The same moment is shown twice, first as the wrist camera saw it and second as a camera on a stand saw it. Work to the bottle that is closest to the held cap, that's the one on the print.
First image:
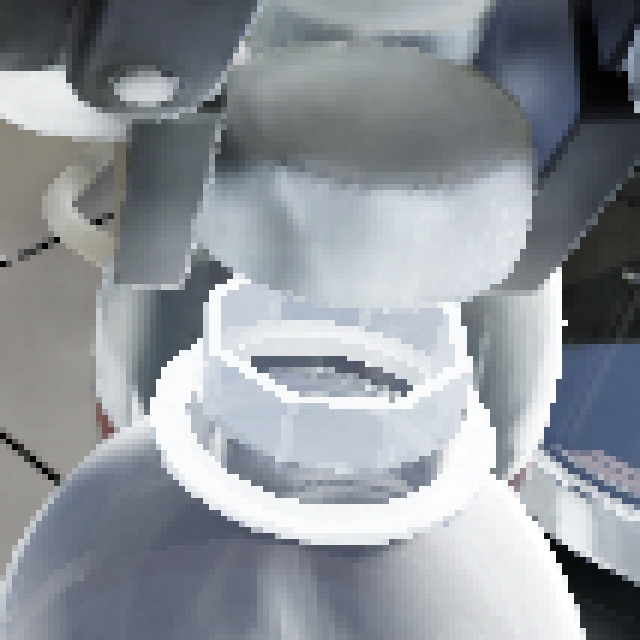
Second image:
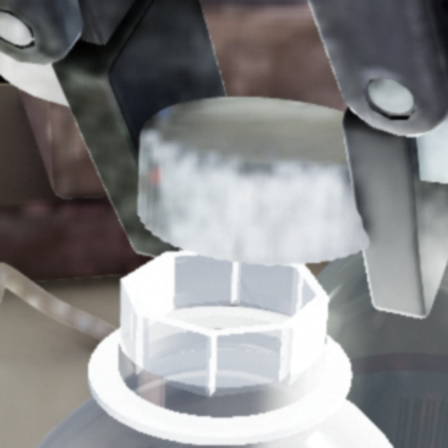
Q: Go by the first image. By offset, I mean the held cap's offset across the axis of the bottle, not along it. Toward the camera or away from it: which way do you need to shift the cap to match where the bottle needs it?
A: Toward

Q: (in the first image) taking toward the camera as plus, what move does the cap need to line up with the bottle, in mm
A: +7.1 mm

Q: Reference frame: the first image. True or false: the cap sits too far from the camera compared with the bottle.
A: True
